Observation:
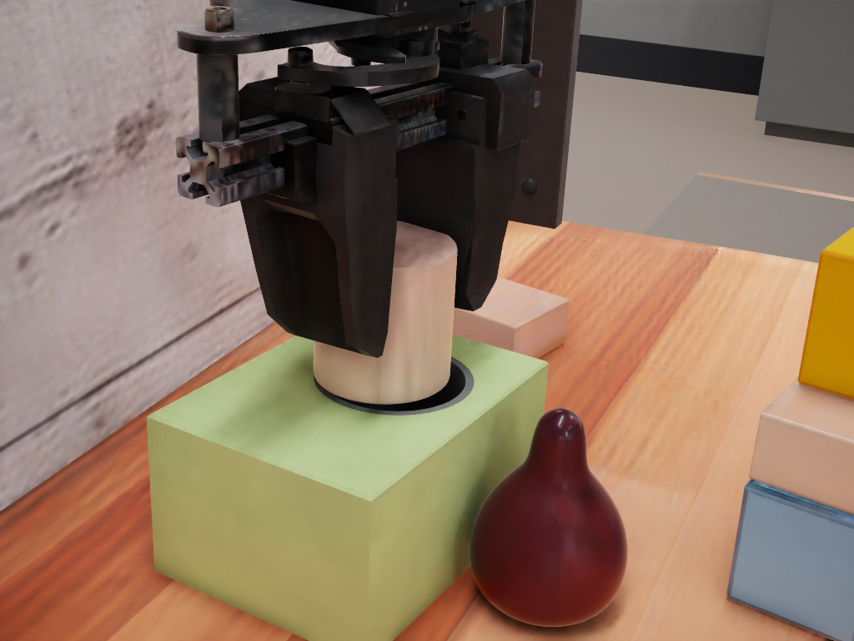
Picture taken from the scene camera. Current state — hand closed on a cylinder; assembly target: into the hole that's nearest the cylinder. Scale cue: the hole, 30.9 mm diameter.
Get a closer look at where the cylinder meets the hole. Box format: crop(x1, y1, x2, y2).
crop(260, 210, 580, 530)
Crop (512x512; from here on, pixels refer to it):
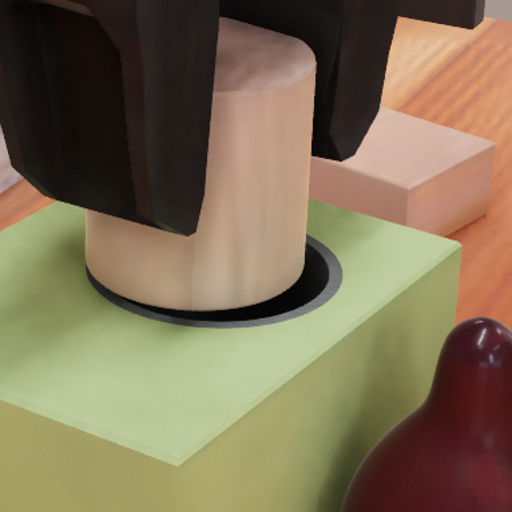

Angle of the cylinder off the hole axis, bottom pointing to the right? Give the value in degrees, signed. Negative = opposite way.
0

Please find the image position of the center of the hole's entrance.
(214, 267)

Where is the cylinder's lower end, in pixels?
(194, 262)

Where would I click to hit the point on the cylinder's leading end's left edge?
(85, 258)

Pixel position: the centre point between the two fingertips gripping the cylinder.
(196, 172)

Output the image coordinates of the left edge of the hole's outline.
(99, 263)

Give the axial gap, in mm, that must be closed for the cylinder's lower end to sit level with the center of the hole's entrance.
0.9 mm

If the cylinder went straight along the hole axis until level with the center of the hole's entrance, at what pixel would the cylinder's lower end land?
(194, 268)

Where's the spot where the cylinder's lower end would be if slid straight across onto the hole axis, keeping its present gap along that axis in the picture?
(214, 261)
